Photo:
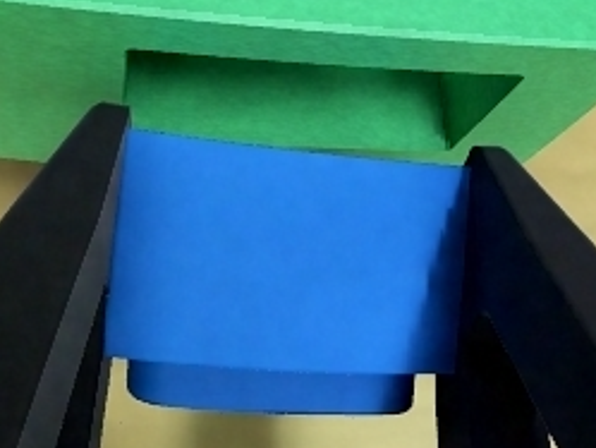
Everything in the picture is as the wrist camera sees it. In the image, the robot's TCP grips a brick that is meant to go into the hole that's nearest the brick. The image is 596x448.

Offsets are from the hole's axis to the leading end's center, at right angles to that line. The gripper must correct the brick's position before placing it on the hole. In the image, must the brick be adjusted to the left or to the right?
To the right
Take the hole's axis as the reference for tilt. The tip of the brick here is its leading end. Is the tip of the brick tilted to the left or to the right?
The tip is tilted to the right.
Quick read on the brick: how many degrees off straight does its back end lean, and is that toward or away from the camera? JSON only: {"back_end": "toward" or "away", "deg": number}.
{"back_end": "away", "deg": 16.6}
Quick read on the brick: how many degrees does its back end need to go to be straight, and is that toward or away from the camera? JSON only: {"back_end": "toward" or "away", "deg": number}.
{"back_end": "toward", "deg": 16.6}
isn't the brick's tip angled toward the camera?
yes
